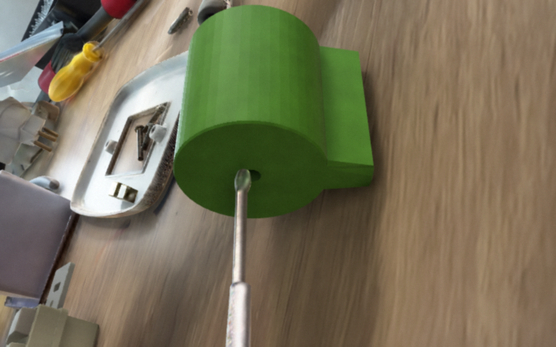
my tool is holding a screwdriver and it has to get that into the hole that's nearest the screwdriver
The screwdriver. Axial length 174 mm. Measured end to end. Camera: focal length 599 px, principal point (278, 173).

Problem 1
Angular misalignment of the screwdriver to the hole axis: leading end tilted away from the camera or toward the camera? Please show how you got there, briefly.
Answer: If it were straight, the screwdriver would be seen about 52° from end-on
It's seen about 49° from end-on
Its back end leans 52 - 49 = 3° toward the camera, so its leading end points away from the camera
Answer: Away

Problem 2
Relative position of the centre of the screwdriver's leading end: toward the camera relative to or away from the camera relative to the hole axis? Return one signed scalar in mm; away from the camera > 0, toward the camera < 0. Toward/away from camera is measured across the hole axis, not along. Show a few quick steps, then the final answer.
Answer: Leading end at (243, 172), hole at (251, 175)
Gap along the axis ≈ 1.0 mm
Pushed straight in, it lands at (243, 169)
Its miss has a component of 5.9 px toward the camera
Scale that way ≈ 2.39 px/mm
Offset = 5.9 / 2.39 = 2.5 mm
Answer: -2.5

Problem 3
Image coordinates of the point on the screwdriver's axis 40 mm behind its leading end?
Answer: (237, 314)

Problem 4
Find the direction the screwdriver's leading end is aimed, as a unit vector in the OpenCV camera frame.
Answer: [0.00, -0.75, 0.66]

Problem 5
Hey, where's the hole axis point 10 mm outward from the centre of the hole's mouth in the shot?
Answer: (250, 207)
